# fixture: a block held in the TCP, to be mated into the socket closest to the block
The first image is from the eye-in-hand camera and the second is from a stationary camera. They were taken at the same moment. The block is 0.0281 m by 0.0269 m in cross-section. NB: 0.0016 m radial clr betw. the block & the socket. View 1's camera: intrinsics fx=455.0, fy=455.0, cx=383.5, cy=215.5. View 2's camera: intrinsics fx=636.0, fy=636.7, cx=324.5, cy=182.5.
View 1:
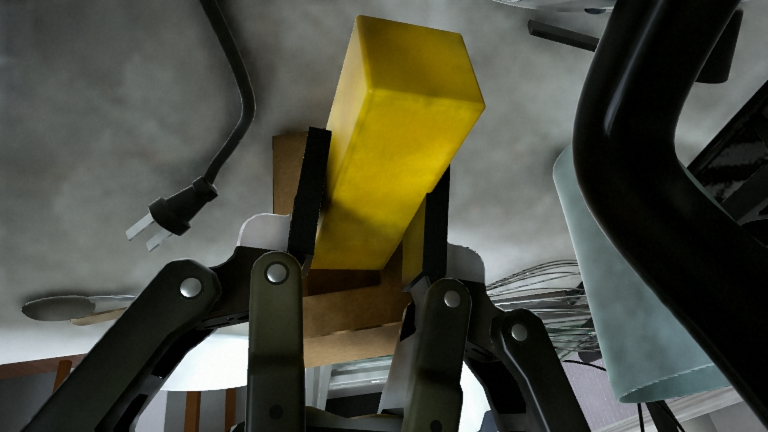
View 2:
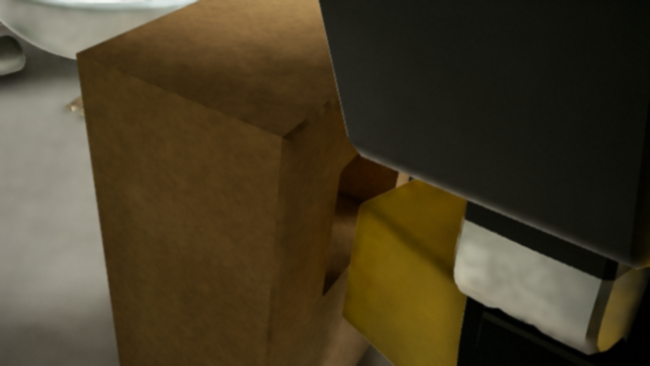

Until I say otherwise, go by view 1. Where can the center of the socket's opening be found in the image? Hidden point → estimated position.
x=336, y=255
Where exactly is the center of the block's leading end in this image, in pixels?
x=343, y=237
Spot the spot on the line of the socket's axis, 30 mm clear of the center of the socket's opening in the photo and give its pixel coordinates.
x=322, y=214
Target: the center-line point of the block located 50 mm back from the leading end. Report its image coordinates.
x=380, y=150
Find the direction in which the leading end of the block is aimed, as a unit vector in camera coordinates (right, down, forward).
[-0.29, 0.54, 0.79]
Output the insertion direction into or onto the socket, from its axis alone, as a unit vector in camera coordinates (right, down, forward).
[0.07, 0.54, 0.84]
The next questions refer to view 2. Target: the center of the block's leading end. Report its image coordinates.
x=403, y=234
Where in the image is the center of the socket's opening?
x=369, y=196
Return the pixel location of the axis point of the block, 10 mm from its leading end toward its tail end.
x=443, y=265
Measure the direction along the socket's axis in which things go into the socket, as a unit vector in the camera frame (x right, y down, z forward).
[-0.87, -0.37, 0.34]
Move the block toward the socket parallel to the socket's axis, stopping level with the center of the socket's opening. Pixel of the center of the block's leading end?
x=358, y=214
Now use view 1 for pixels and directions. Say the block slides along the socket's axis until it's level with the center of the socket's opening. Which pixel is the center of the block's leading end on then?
x=346, y=249
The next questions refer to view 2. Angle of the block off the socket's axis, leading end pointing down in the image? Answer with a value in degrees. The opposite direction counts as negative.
-12
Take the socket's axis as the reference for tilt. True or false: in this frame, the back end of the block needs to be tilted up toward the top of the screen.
True
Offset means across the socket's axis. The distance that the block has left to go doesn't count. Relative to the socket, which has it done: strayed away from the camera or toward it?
toward
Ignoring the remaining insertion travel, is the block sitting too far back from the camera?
No.
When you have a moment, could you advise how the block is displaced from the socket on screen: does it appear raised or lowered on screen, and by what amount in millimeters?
Lowered, 4 mm
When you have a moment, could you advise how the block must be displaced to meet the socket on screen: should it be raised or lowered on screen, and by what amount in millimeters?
Raised, 4 mm
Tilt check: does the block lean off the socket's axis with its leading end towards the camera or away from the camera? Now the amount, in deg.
away, 17°
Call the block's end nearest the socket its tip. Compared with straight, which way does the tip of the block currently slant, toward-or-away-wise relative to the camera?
Away from the camera
